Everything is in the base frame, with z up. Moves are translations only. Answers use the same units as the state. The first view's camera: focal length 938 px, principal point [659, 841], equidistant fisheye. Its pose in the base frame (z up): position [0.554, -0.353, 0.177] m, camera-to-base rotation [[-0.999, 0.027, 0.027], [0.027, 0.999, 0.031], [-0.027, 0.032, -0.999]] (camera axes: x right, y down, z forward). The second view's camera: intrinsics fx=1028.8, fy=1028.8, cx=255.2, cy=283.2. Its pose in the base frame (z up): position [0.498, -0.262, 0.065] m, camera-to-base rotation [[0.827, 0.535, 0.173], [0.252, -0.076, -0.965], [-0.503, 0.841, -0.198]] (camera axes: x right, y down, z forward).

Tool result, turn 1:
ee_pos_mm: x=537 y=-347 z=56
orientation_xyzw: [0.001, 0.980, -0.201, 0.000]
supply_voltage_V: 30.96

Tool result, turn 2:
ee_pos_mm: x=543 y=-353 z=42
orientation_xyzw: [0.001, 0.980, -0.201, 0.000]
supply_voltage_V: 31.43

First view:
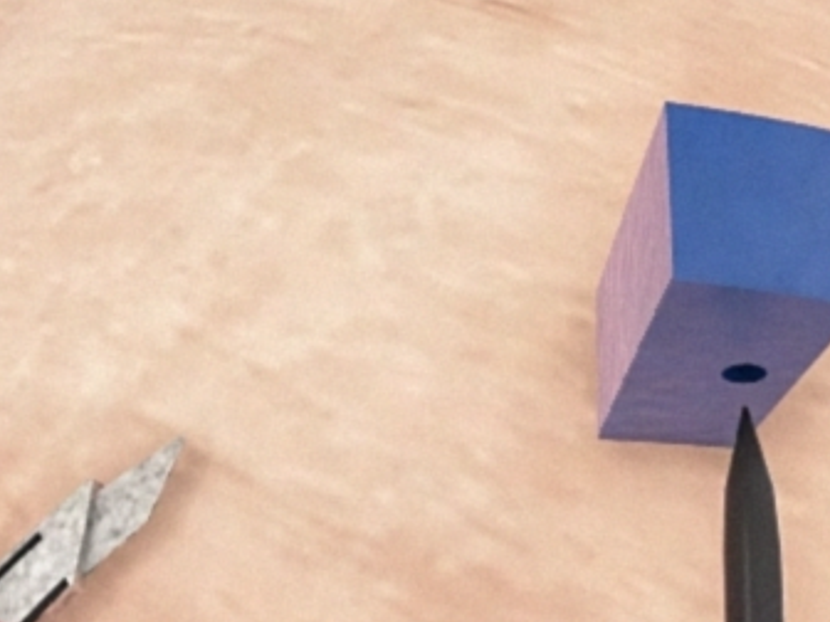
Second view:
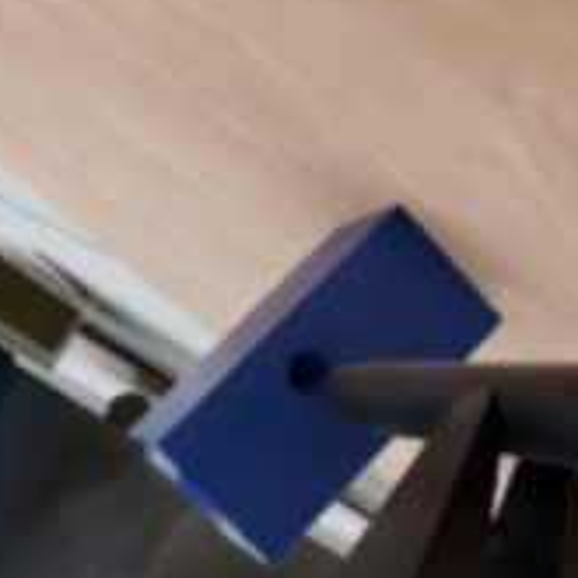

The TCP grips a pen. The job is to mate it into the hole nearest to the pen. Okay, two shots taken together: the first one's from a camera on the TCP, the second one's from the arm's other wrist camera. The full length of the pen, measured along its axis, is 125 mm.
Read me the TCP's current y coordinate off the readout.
-353 mm
